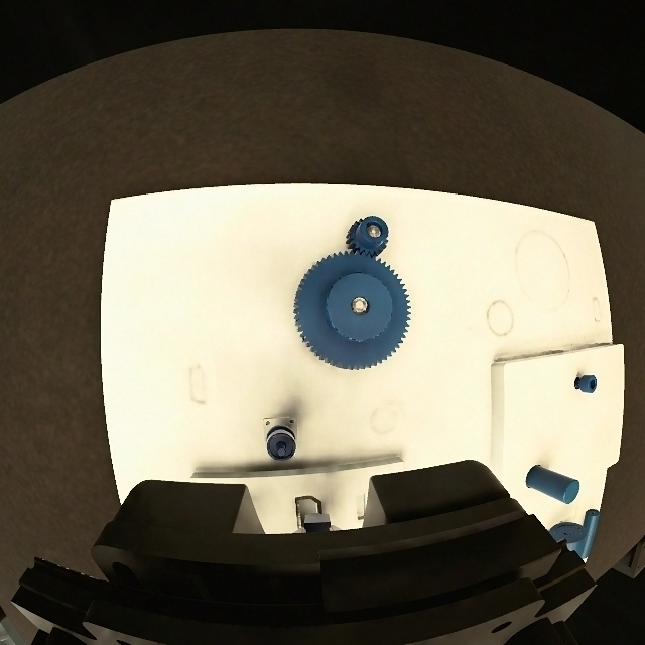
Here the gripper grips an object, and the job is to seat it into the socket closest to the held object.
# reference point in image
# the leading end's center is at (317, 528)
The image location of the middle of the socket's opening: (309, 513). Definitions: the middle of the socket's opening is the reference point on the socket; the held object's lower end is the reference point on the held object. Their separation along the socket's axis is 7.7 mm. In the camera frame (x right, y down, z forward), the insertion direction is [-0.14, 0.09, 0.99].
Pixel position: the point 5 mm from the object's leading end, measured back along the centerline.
(317, 530)
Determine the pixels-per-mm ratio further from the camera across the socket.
1.6
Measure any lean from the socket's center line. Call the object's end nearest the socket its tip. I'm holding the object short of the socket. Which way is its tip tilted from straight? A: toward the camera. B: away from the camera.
B
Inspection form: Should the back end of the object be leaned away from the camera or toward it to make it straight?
The back end should be leaned 15° away from the camera.
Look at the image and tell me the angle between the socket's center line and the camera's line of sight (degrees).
29°
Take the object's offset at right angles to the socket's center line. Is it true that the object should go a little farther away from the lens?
No
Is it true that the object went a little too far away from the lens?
Yes
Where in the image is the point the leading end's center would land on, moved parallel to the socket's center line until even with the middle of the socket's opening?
(315, 521)
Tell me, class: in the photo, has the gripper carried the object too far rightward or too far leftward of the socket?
It has carried it too far rightward.
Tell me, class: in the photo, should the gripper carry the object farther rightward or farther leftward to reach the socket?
It should carry it farther leftward.
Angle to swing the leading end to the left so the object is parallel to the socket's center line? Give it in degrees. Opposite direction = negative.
3
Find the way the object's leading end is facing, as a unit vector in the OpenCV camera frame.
[-0.03, 0.33, 0.94]
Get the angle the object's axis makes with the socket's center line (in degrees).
15°
